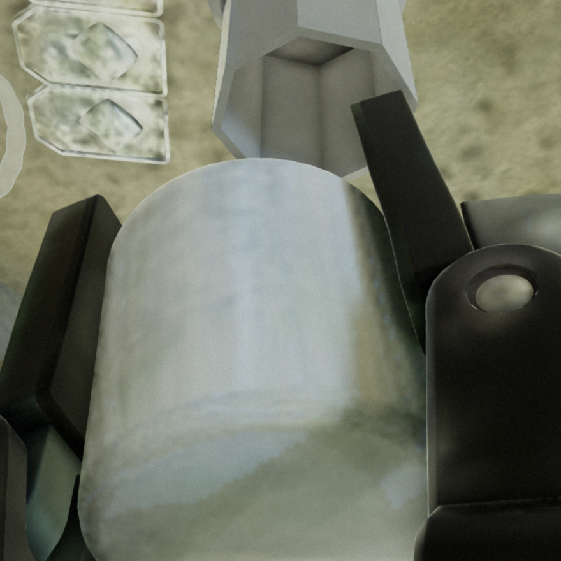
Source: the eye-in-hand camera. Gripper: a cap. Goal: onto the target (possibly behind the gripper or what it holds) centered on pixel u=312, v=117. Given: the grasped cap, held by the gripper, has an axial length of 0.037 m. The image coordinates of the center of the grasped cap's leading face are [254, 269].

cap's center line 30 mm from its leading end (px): [265, 473]
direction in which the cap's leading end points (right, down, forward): [-0.05, -0.60, 0.80]
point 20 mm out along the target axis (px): [315, 215]
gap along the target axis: 26.8 mm
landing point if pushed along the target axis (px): [259, 131]
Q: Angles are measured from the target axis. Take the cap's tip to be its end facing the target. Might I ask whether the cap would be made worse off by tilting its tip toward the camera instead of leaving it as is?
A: No
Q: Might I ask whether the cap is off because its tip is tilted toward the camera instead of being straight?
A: No
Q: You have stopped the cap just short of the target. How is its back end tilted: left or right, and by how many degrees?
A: Right, 4°
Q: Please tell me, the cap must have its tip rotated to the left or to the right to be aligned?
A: To the right.
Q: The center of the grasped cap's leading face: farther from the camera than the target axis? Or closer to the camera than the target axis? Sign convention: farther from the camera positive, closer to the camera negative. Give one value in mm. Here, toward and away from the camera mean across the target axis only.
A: 2.6
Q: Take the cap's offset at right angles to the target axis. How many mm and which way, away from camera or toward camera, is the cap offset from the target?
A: 2.6 mm away from the camera.
